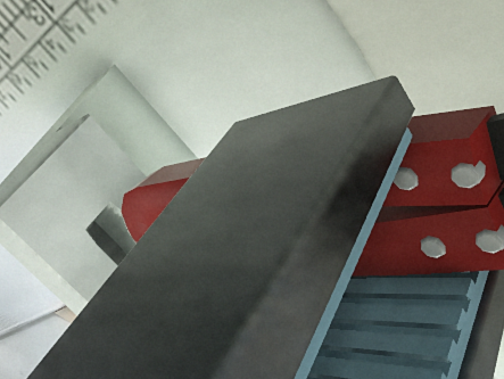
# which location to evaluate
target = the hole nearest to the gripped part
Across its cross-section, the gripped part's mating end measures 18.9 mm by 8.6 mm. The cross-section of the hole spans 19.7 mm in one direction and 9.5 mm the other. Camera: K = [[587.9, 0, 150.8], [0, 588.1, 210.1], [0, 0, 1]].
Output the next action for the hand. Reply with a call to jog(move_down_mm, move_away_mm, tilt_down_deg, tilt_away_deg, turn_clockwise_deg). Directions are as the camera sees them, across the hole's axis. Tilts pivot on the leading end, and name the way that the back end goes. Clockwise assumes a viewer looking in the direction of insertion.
jog(4.8, 2.0, 2, -11, -13)
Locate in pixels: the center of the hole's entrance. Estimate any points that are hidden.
[128, 246]
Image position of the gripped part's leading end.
[142, 223]
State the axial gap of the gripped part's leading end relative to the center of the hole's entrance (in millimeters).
11.8 mm
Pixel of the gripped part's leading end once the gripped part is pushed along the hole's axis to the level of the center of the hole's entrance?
[120, 224]
